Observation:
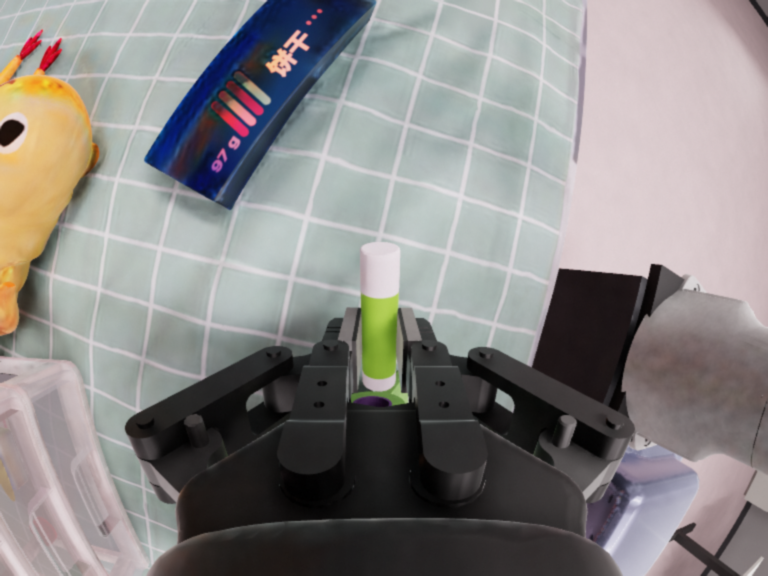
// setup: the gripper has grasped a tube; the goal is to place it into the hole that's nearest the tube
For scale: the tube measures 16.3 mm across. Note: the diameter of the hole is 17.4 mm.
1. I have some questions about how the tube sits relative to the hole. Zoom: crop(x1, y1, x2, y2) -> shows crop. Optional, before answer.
crop(290, 250, 470, 430)
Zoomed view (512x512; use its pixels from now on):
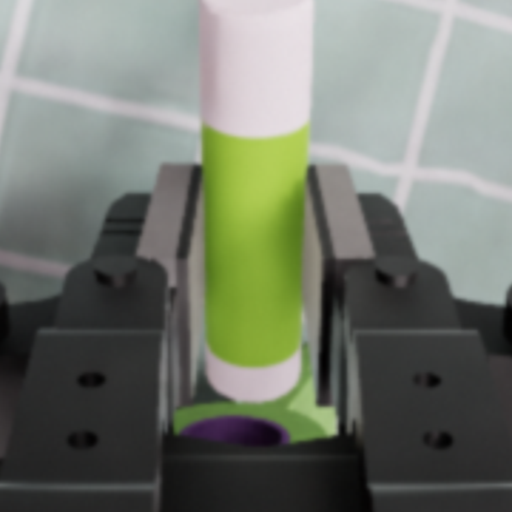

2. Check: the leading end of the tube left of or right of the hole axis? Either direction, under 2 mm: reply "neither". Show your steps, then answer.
Leading end at [253, 373], hole at [234, 437]
Gap along the axis ≈ 13.1 mm
Pushed straight in, it lands at [253, 441]
Its miss has a component of 18.8 px right
Scale that way ≈ 5.56 px/mm
Offset = 18.8 / 5.56 = 3.4 mm
So: right

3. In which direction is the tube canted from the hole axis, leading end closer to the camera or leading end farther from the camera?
farther

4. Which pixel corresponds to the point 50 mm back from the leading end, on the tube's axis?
[255, 118]

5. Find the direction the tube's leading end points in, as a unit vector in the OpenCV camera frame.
[-0.01, 0.90, 0.44]

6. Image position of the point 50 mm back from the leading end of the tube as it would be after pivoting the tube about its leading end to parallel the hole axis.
[254, 88]
